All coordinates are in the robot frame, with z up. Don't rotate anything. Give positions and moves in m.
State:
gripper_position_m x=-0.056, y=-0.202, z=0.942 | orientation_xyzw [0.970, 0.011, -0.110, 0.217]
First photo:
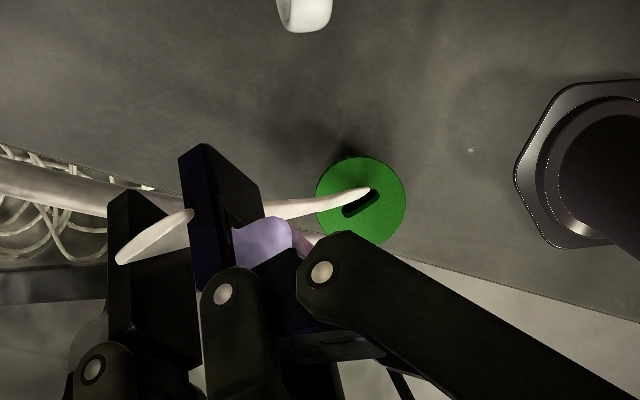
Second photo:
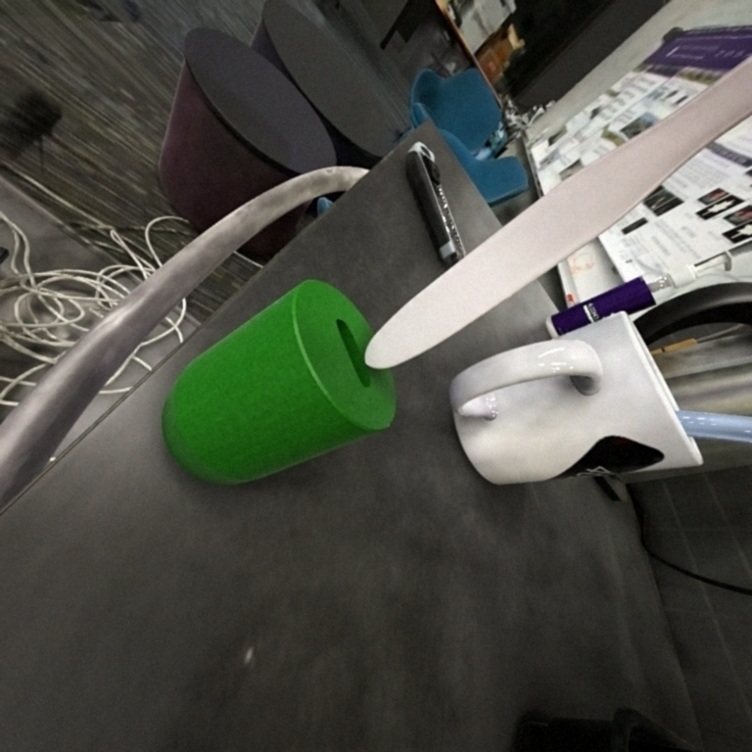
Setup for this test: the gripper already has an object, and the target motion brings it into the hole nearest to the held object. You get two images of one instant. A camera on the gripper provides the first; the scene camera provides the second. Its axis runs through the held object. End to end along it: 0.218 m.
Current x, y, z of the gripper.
x=-0.056, y=-0.202, z=0.942
